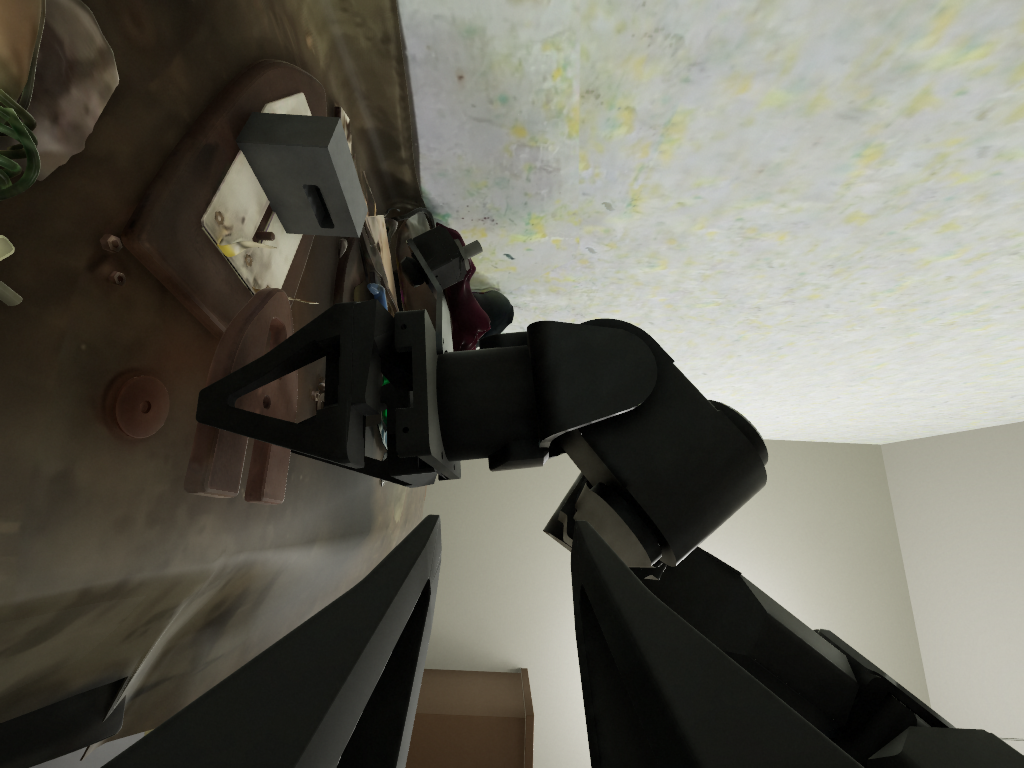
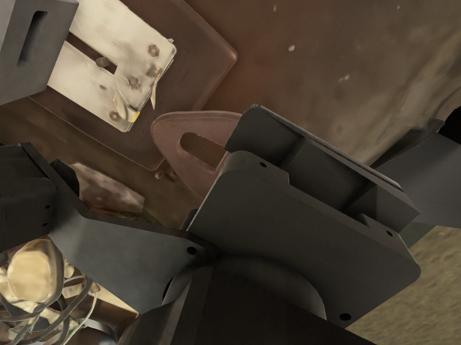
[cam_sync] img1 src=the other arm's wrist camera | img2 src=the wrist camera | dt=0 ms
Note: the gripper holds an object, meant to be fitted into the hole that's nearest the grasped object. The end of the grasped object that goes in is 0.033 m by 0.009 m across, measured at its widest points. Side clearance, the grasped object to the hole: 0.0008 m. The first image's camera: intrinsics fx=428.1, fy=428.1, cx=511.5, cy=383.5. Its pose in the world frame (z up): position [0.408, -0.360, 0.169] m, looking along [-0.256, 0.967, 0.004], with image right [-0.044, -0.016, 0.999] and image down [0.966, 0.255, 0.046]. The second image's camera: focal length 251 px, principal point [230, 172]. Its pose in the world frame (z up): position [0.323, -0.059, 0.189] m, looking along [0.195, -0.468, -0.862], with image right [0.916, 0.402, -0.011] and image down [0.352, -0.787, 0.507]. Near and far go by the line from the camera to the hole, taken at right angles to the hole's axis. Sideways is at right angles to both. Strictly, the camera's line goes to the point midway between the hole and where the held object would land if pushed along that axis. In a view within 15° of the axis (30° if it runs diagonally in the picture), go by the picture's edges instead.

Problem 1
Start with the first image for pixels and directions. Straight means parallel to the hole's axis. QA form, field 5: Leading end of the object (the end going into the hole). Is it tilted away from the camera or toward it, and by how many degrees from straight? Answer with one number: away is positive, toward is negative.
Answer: -5°

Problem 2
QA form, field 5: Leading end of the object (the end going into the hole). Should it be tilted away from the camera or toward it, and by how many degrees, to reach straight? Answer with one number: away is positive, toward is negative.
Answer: 5°

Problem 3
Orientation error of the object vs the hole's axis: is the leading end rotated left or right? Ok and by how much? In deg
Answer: 9° left

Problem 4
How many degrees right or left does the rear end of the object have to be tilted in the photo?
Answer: 9° left.

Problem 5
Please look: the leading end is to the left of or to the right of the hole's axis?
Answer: Left

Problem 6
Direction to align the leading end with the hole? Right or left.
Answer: Right

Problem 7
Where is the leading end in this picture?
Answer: [277, 290]

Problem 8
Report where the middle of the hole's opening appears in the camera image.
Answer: [319, 207]

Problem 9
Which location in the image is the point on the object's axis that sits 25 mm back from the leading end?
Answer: [270, 329]

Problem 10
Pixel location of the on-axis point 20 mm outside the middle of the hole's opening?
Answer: [311, 228]

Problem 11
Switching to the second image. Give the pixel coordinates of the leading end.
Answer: [152, 123]

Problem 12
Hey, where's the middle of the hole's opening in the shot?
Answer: [31, 40]

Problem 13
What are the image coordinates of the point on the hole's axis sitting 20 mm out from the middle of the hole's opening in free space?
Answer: [67, 64]

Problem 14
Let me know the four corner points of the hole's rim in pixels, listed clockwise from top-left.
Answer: [34, 10], [48, 11], [28, 65], [15, 68]

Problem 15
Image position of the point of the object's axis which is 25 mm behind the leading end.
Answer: [187, 141]

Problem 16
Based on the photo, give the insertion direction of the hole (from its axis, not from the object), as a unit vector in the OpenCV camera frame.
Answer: [-0.78, -0.54, -0.31]

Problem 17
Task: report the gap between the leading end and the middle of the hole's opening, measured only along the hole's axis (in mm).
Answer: 76

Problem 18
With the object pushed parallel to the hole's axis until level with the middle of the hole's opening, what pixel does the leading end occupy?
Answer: [35, 43]

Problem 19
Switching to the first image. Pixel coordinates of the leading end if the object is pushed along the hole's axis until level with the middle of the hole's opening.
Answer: [312, 204]
